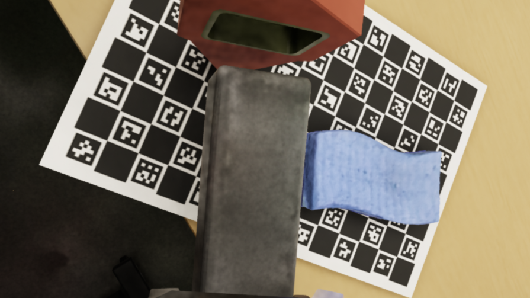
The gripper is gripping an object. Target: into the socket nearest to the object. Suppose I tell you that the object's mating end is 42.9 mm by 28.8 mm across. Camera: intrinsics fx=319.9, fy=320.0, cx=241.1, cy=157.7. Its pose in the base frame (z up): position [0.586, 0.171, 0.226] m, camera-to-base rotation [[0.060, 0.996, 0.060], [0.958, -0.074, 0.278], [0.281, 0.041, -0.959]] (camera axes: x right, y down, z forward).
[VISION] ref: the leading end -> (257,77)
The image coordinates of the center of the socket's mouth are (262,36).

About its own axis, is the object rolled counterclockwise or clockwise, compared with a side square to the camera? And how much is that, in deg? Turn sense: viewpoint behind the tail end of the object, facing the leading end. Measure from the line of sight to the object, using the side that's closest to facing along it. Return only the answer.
16 degrees clockwise

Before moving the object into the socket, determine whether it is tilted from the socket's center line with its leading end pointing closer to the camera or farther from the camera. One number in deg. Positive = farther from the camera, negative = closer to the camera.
0

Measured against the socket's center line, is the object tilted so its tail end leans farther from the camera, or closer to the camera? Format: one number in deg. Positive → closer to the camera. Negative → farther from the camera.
0

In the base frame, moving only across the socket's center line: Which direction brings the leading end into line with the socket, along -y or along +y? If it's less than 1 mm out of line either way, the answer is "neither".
-y

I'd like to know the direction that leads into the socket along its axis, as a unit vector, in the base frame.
[-0.99, 0.16, 0.00]

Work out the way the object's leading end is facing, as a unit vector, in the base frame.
[-0.99, 0.15, -0.01]

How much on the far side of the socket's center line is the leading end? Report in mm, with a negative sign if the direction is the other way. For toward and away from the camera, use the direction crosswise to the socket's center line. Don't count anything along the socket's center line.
5

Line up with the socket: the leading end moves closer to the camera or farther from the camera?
Closer

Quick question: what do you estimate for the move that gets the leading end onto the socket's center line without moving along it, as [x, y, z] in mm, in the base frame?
[-0.3, -1.5, 5.1]

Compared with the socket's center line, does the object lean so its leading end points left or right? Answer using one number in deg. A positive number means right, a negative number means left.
-1
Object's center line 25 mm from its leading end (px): (253,131)
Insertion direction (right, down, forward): [0.10, -1.00, -0.01]
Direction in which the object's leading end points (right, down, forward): [0.09, -1.00, -0.01]

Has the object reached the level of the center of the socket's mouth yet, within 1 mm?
No
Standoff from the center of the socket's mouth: 17 mm
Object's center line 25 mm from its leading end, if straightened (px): (252,131)
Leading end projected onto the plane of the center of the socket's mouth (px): (261,40)
